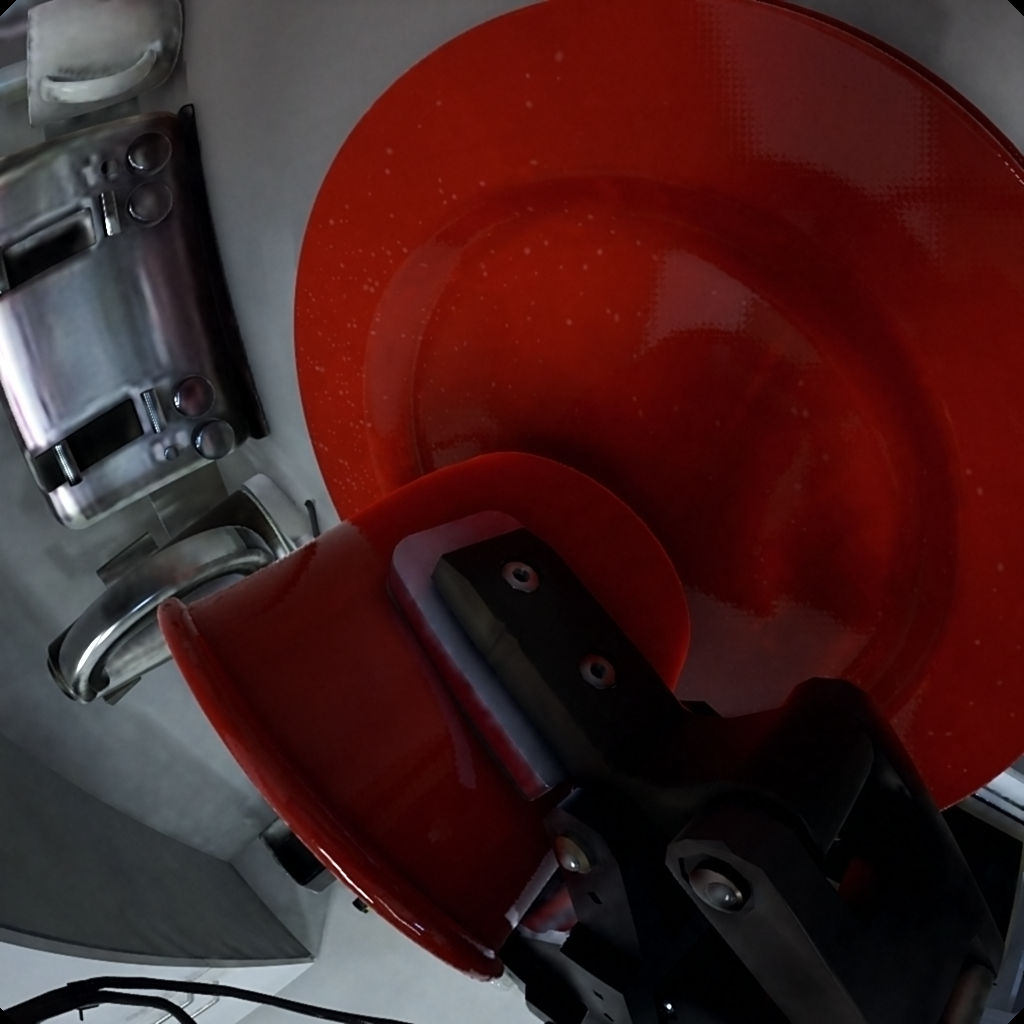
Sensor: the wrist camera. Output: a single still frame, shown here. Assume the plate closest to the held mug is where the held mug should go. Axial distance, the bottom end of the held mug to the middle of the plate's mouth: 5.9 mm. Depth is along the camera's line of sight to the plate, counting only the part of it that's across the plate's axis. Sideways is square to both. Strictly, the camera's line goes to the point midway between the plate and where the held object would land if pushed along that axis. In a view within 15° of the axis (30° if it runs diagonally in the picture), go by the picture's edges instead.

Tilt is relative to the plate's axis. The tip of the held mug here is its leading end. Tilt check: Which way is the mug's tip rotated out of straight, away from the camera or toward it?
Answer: The tip is rotated 5.0° away from the camera.
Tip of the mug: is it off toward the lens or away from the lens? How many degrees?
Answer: Away from the lens, 5.0°
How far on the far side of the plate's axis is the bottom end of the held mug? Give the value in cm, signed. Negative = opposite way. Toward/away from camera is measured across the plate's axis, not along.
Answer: 0.1
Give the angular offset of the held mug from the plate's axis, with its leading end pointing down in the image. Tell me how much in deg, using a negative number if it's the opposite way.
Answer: 0.6
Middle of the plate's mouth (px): (564, 573)
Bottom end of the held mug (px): (550, 587)
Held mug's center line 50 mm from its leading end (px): (412, 714)
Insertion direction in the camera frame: [0.63, -0.49, 0.60]
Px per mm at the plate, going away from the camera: 2.2
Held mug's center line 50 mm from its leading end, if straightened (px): (410, 720)
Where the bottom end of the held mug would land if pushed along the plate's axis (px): (563, 574)
